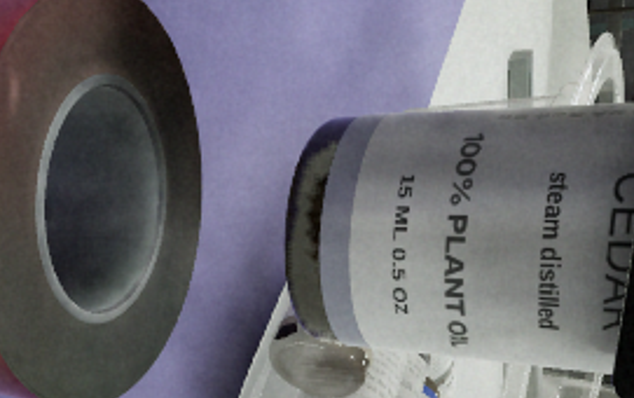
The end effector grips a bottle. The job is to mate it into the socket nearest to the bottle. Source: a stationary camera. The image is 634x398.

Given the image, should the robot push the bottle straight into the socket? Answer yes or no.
No. Move the bottle 2.3 mm up in the image. Then guide it straight in.
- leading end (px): (323, 230)
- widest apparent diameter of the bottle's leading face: 222 px
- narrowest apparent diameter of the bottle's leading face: 80 px
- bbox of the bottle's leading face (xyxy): [279, 117, 359, 339]
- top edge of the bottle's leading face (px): (330, 118)
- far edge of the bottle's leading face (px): (359, 231)
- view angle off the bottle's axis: 70 degrees
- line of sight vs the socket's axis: 58 degrees
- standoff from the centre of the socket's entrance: 26.6 mm
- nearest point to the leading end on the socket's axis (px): (323, 208)
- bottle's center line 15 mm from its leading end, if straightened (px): (477, 238)
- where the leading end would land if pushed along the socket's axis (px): (108, 219)
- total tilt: 2 degrees
